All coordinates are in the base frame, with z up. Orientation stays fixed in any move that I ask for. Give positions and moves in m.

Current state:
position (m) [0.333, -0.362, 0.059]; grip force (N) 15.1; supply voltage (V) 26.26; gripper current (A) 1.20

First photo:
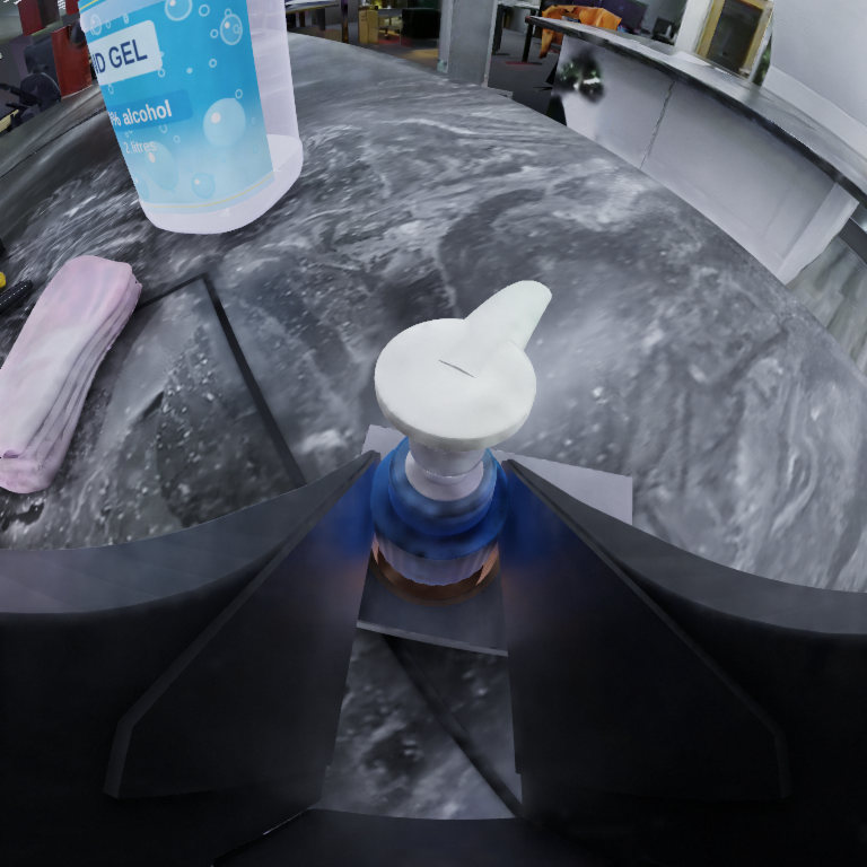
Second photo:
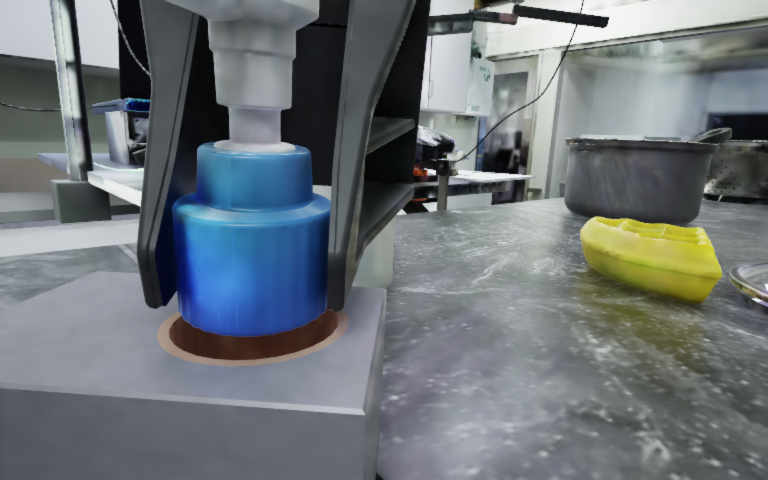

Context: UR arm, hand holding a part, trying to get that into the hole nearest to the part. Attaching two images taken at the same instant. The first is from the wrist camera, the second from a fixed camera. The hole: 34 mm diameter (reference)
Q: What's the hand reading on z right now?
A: 0.059 m
